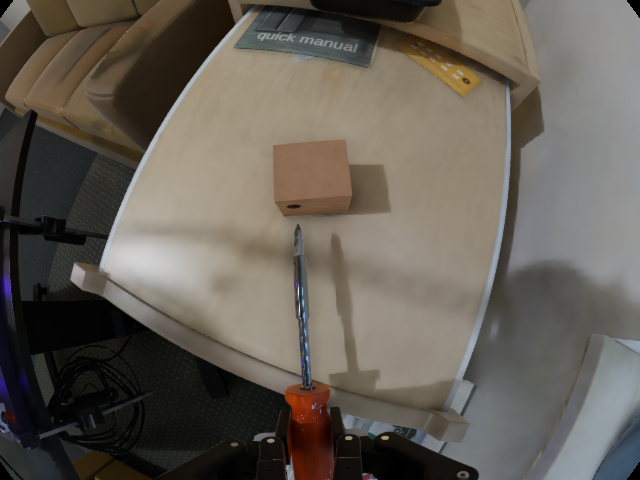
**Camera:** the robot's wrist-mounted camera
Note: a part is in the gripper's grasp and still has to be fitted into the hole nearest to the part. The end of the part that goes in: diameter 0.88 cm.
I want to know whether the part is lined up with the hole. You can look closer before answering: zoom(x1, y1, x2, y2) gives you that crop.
zoom(250, 180, 360, 290)
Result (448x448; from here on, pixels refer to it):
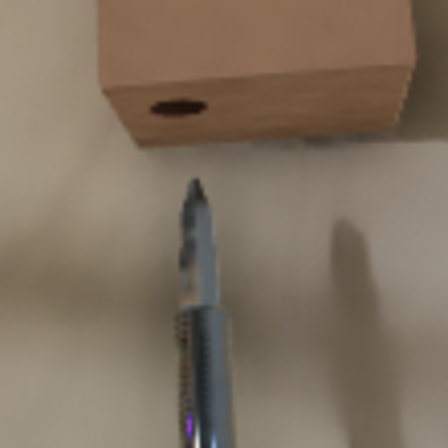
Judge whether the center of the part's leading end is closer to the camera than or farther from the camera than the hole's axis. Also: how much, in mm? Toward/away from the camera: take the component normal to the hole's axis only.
Unclear from this view: probably between 11.0 mm closer and 0.0 mm. I'd look again from closer, or from another side.
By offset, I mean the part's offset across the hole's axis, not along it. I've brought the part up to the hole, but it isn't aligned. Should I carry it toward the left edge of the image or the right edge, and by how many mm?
The left edge, 2.1 mm
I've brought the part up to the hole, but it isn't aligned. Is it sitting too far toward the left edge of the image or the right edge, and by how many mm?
The right edge, 2.1 mm
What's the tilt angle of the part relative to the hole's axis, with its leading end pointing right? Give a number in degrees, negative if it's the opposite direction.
0.9
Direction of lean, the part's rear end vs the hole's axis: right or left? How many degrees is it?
0.9 degrees left
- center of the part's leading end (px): (195, 179)
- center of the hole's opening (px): (178, 108)
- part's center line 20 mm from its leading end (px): (200, 300)
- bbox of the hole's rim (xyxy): [148, 99, 207, 116]
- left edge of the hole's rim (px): (148, 110)
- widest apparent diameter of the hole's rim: 59 px
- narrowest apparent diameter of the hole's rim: 17 px
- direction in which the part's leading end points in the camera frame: [-0.06, -0.97, 0.25]
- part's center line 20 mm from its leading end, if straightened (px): (202, 302)
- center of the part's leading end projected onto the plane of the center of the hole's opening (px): (190, 99)
